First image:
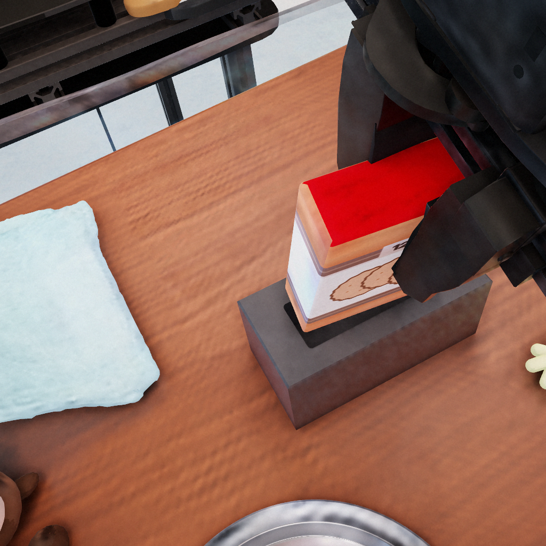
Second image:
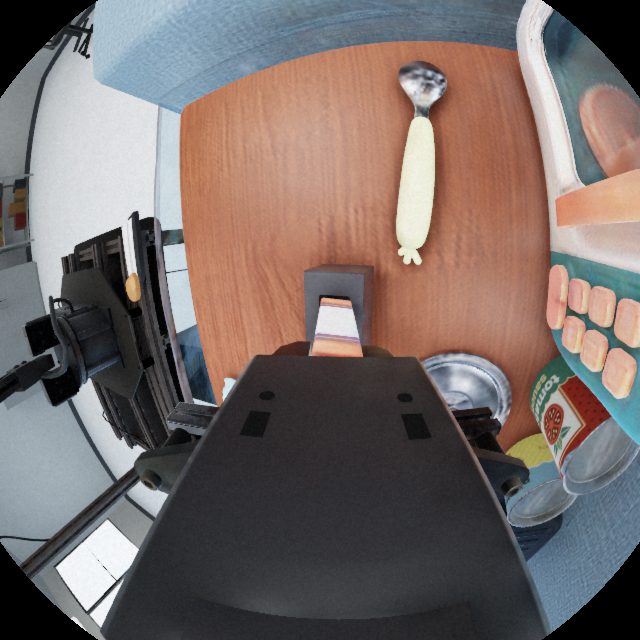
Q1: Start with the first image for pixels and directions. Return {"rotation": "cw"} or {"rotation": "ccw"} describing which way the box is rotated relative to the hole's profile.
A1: {"rotation": "cw"}
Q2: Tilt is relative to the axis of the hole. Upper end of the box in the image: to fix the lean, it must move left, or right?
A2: left
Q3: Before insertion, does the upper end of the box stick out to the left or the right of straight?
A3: right
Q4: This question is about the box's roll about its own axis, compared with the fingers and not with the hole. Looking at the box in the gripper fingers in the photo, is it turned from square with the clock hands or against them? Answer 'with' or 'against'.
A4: with
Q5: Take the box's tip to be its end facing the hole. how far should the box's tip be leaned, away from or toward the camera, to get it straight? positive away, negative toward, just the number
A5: -14.4°
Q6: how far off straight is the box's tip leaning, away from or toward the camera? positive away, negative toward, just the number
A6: +14.4°
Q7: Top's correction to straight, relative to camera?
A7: 14.4° away from the camera.
